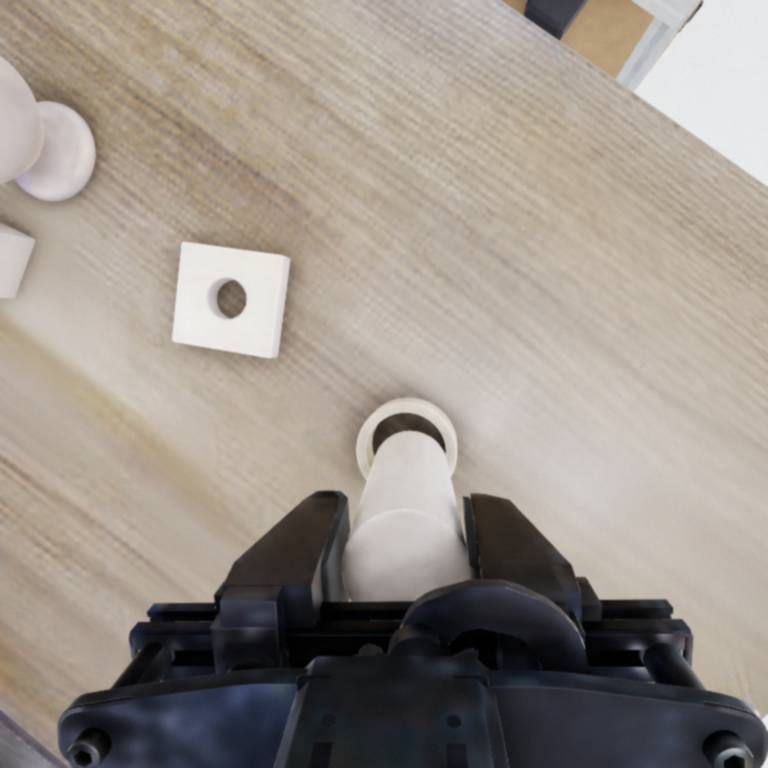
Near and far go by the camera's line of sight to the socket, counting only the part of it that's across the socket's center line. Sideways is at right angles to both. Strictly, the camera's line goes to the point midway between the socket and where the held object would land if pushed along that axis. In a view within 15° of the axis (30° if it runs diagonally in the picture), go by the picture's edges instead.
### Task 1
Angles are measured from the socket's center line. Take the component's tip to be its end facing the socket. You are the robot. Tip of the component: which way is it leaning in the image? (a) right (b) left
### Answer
b
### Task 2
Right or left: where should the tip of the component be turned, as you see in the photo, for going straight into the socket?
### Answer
right
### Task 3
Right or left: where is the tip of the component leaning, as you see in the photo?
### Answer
left
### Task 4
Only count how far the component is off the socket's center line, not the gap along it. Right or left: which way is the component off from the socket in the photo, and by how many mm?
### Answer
Right, 3.7 mm
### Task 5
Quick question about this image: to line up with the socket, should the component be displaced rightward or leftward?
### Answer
It should be displaced leftward.
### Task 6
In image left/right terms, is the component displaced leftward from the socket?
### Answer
No
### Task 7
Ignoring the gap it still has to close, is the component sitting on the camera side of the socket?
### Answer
No
